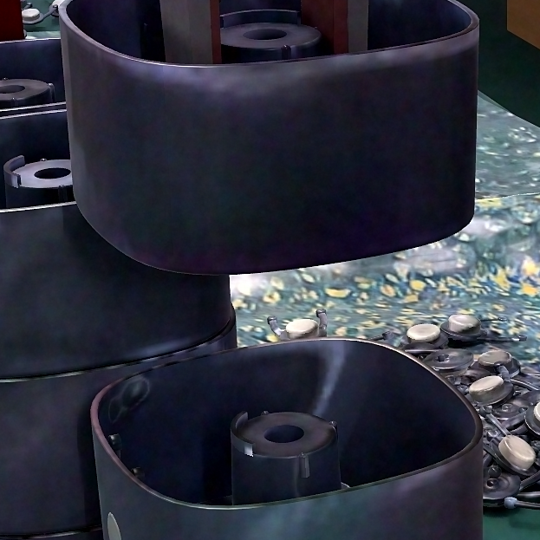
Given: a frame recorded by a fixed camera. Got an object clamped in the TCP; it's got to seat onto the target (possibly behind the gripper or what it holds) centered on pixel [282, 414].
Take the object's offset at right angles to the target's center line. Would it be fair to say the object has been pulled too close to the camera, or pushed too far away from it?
pushed
